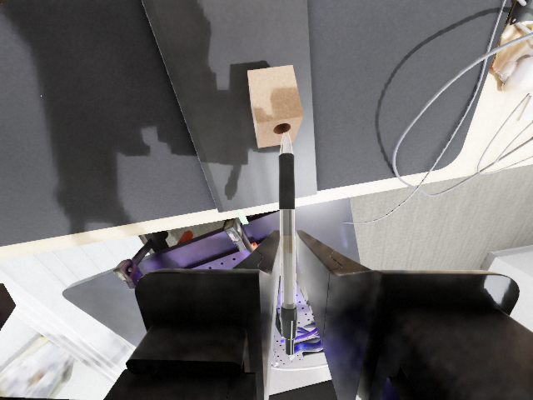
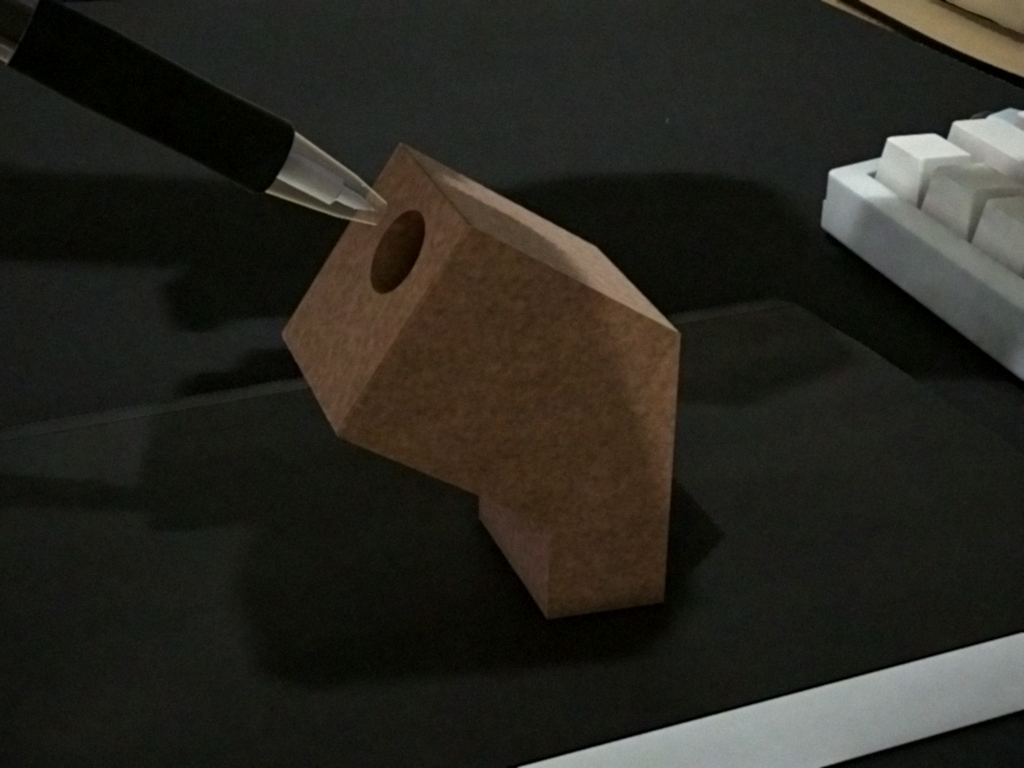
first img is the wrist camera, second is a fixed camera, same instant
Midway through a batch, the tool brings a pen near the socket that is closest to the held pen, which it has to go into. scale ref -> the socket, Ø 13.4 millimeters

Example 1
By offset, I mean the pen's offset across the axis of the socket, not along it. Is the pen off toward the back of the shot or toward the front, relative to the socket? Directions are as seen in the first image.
Toward the front
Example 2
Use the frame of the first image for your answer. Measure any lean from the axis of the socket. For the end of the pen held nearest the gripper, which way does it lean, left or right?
left
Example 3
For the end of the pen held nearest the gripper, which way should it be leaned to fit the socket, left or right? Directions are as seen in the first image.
right
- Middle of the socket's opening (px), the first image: (282, 128)
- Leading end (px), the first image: (285, 133)
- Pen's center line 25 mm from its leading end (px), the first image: (286, 166)
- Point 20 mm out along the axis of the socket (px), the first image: (286, 153)
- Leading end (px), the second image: (381, 213)
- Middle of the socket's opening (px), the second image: (397, 251)
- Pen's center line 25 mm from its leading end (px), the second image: (226, 134)
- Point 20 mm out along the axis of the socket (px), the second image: (283, 195)
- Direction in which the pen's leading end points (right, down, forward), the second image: [0.83, 0.41, 0.38]
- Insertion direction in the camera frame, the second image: [0.77, 0.36, 0.53]
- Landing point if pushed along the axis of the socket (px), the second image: (415, 231)
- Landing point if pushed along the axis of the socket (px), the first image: (284, 125)
